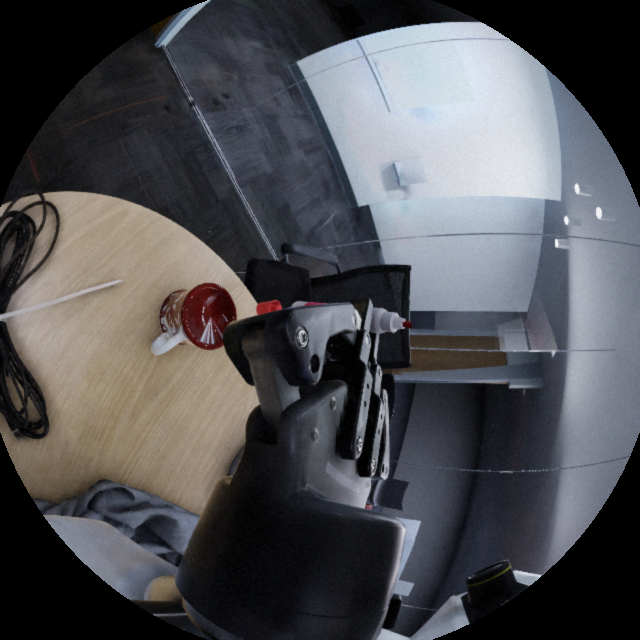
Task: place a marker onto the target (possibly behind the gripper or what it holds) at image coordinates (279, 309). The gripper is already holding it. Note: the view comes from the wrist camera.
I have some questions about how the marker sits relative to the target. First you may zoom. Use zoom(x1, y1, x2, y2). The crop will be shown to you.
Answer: zoom(230, 250, 330, 350)
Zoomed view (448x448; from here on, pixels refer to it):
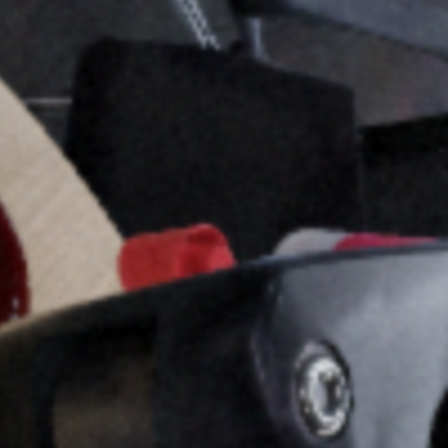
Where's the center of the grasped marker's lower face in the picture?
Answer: [302, 273]
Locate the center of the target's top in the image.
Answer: [223, 265]
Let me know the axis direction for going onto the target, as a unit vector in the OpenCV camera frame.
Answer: [-0.86, 0.00, 0.52]
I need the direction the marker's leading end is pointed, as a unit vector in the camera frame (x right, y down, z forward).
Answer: [-0.68, -0.10, 0.72]
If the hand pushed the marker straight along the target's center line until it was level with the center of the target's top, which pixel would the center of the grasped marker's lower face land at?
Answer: [200, 276]
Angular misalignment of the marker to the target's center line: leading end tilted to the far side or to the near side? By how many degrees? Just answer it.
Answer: far side, 16°
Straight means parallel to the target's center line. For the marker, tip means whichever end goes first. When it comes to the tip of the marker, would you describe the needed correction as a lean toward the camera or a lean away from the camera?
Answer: Toward
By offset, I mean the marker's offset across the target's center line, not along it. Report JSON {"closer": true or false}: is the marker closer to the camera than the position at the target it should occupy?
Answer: {"closer": true}
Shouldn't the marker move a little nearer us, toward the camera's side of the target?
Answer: No
